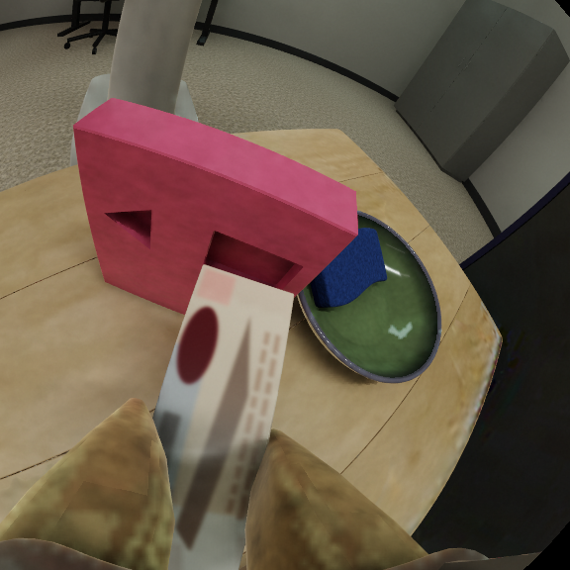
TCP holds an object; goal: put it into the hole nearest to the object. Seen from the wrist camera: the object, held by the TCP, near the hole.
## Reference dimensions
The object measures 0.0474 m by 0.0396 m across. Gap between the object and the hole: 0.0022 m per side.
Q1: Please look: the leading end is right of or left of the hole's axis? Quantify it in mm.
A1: Right, 0.6 mm
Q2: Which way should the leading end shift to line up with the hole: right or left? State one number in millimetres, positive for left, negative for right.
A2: 0.6
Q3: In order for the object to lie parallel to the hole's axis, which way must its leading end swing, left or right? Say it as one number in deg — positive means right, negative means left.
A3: 2
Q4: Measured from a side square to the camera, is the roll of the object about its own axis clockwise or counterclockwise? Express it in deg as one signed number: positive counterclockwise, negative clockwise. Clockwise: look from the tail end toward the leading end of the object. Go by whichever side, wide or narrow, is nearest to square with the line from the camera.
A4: -7
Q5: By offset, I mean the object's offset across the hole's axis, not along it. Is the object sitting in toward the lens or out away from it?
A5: in
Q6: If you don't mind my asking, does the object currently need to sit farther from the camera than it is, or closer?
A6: farther
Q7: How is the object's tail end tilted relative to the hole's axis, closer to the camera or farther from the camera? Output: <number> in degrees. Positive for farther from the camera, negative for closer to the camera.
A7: 1
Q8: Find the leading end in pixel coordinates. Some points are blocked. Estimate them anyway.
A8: (240, 295)
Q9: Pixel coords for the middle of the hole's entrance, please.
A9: (247, 269)
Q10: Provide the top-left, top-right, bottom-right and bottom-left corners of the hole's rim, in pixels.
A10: (213, 230), (303, 266), (273, 299), (199, 271)
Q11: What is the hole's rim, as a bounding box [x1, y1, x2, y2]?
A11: [199, 230, 303, 299]
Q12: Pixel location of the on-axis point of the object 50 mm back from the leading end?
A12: (217, 385)
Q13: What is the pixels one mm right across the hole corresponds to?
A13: 1.7
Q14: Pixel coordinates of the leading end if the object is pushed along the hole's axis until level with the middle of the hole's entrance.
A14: (248, 268)
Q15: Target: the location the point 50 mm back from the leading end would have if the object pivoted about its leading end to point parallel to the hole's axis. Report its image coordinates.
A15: (214, 384)
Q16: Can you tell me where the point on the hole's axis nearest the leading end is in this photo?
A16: (239, 296)
